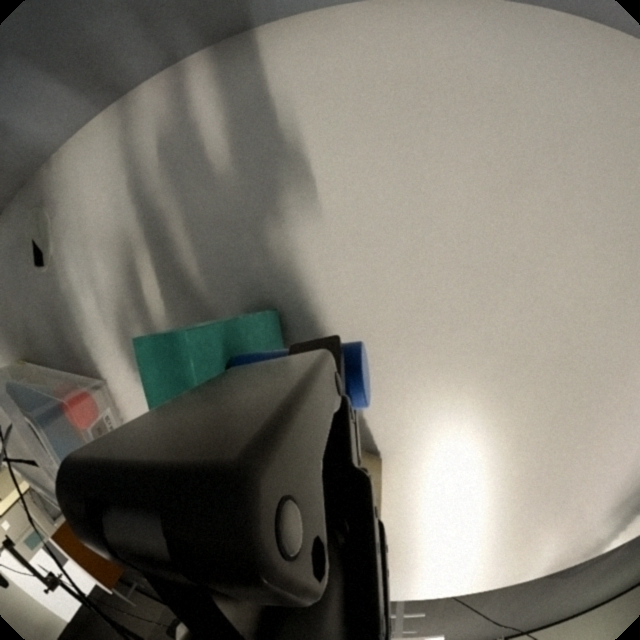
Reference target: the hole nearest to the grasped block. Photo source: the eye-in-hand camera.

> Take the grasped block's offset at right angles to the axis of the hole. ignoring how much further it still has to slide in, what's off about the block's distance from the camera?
it's too close

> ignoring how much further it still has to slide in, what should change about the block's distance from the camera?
make it farther

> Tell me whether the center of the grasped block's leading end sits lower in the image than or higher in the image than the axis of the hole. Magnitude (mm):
0.1 mm higher

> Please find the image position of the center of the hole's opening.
(240, 384)

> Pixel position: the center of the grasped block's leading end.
(242, 383)

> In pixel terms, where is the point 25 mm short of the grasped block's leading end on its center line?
(290, 380)

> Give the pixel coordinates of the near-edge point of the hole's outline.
(223, 384)

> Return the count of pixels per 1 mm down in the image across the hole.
2.0

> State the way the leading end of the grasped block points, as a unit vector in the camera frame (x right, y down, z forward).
[-0.96, 0.13, 0.24]

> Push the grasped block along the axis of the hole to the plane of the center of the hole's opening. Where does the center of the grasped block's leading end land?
(238, 384)

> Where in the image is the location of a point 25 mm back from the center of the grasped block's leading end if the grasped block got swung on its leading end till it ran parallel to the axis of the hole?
(290, 380)

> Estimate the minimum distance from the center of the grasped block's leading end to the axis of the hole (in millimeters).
2.2
